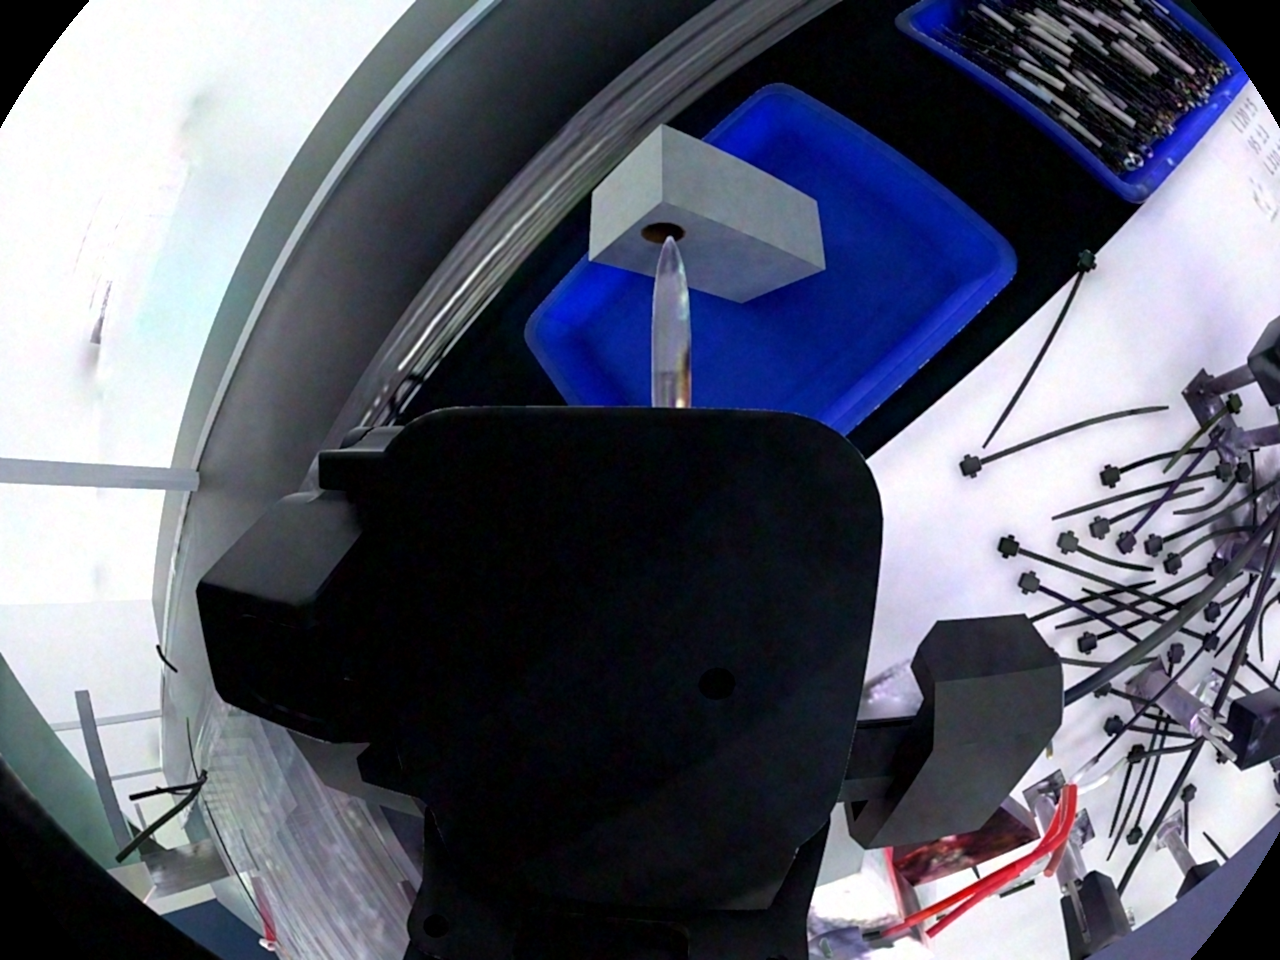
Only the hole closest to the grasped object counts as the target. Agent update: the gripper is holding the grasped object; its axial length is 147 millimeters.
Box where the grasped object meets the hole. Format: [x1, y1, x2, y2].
[560, 190, 750, 380]
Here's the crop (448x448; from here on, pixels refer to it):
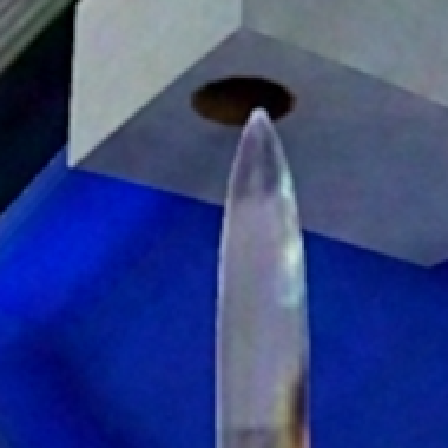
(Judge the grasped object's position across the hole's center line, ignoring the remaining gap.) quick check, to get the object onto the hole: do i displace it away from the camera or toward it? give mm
away from the camera, 1.8 mm
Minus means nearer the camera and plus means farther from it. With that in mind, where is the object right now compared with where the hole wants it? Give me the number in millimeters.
-1.8 mm
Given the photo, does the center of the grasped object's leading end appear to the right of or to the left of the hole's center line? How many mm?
right, 2.7 mm
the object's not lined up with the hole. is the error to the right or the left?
to the right
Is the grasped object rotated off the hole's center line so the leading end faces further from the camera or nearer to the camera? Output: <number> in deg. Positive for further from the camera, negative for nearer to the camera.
+5
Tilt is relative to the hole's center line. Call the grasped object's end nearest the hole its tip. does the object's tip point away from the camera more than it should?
yes
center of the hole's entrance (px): (243, 101)
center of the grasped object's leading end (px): (259, 112)
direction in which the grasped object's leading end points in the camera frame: [0.01, -0.99, 0.12]
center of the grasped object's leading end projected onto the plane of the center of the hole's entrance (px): (259, 96)
